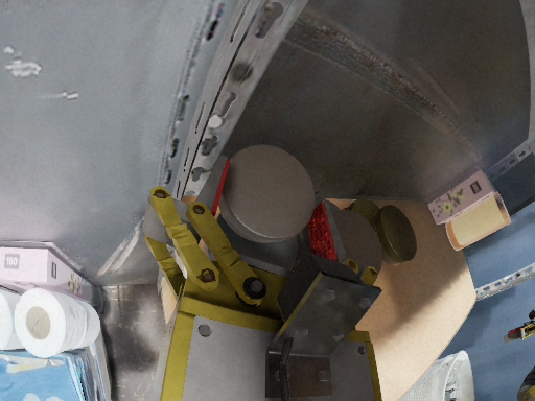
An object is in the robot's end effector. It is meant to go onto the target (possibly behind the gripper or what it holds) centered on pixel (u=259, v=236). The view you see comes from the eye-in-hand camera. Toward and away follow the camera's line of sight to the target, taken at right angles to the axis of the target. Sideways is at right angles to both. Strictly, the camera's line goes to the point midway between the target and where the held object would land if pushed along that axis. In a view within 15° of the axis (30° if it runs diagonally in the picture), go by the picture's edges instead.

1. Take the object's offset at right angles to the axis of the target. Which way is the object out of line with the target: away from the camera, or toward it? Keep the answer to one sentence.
It is out of line away from the camera.
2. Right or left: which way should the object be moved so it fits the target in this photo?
right
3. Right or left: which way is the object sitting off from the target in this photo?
left
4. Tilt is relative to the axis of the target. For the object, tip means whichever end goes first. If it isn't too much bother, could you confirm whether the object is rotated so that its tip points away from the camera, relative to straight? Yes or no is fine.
Yes
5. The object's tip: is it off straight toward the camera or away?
Away, by 10°.
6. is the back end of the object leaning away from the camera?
no
